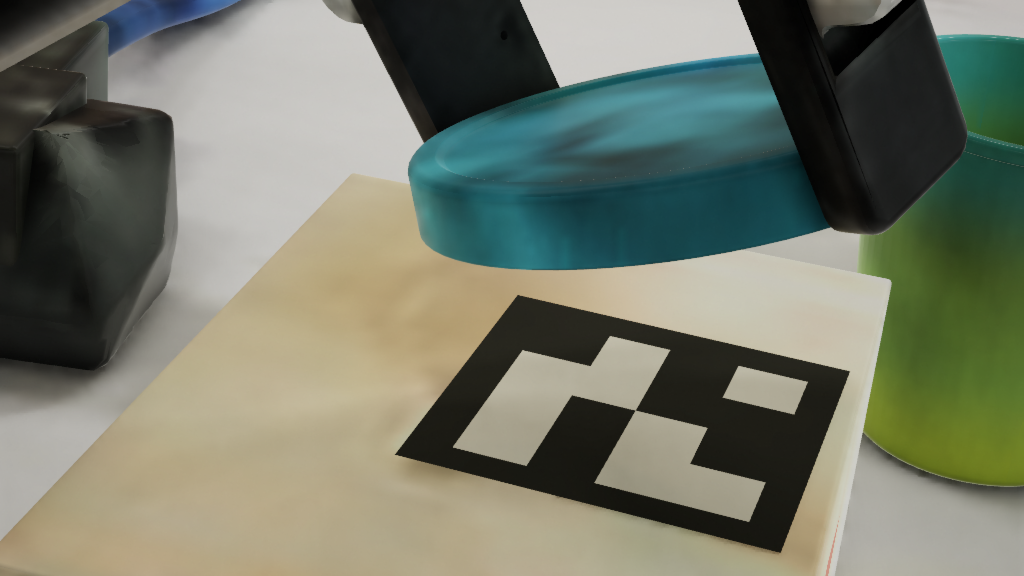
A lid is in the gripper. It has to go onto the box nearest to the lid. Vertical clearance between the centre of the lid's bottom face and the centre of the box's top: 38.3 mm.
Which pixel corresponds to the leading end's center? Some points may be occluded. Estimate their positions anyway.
x=684, y=185
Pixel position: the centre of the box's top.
x=511, y=393
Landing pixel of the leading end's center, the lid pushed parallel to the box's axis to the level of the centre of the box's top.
x=650, y=431
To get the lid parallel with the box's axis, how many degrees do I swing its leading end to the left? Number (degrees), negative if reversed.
16
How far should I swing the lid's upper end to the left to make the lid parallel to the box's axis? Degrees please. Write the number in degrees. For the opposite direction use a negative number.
-16
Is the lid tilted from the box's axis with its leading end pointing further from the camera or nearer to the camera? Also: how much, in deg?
9° nearer
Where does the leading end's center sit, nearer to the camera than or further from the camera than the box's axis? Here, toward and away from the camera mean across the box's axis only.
nearer
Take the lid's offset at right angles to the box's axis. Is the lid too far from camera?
No
